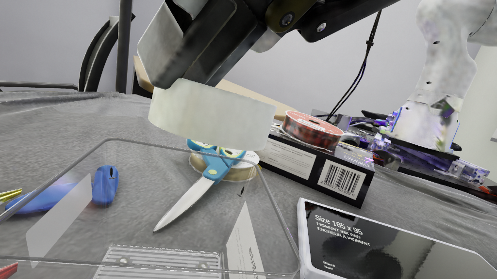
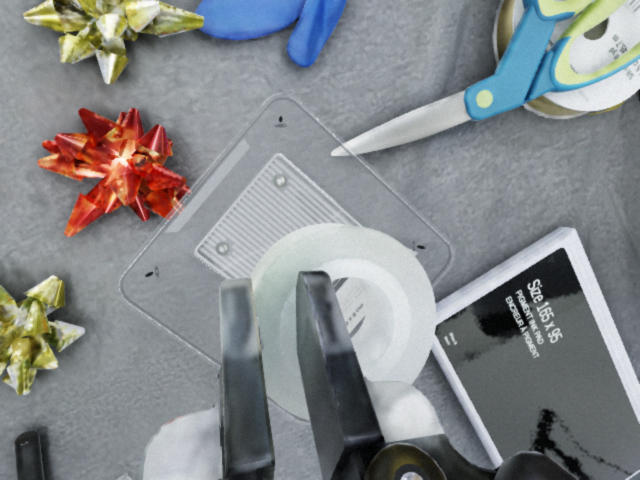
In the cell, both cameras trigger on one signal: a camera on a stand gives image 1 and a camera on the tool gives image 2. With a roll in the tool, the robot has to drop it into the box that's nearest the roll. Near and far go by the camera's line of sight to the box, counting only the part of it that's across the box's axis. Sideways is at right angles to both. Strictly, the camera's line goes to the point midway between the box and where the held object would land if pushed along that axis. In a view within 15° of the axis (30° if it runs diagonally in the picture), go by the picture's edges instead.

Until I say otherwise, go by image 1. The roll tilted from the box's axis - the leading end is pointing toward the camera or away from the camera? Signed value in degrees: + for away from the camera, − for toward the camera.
-6
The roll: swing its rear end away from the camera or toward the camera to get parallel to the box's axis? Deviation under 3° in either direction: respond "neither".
Toward
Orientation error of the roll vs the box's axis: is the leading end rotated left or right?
Left
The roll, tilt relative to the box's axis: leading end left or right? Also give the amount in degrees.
Left, 3°
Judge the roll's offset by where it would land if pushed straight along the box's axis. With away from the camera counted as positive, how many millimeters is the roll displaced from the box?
0.6 mm
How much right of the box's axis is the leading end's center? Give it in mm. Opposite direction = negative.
9.0
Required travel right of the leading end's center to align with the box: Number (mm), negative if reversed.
-9.0
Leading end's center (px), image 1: (209, 131)
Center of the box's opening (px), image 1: (178, 184)
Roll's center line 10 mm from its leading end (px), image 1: (214, 110)
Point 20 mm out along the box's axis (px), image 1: (185, 146)
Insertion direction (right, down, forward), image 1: [-0.24, 0.93, 0.27]
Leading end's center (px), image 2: (327, 307)
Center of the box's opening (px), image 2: (296, 270)
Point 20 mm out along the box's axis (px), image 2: (302, 283)
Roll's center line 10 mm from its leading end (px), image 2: (337, 316)
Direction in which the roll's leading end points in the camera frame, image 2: [-0.25, -0.09, 0.96]
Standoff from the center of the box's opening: 29.0 mm
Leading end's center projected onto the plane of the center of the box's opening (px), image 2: (315, 283)
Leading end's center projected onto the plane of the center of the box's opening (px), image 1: (197, 186)
